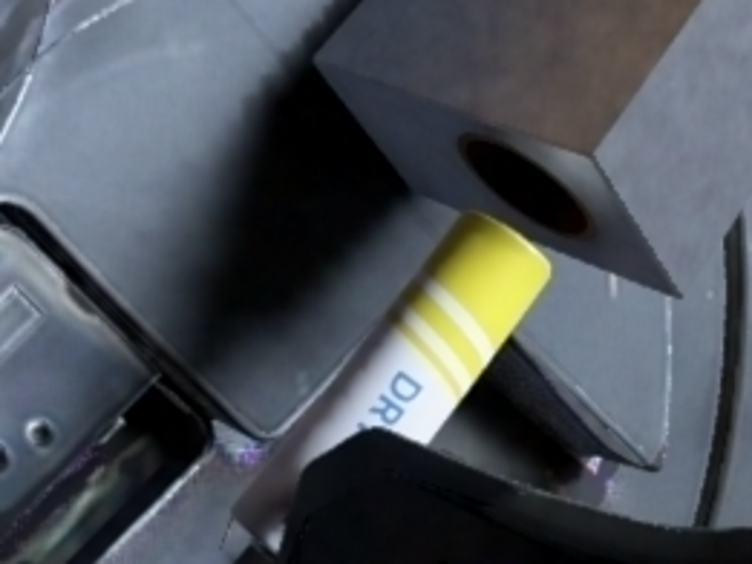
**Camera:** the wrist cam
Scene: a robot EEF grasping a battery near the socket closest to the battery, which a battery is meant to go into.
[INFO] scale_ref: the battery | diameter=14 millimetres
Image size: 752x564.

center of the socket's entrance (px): (525, 188)
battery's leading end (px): (509, 239)
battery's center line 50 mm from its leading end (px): (269, 551)
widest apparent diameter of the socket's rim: 148 px
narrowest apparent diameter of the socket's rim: 46 px
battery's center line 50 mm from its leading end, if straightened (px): (264, 549)
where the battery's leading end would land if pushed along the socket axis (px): (544, 193)
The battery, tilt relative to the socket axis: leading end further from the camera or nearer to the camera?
nearer
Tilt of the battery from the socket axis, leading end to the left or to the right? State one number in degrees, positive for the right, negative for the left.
-1
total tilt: 3 deg
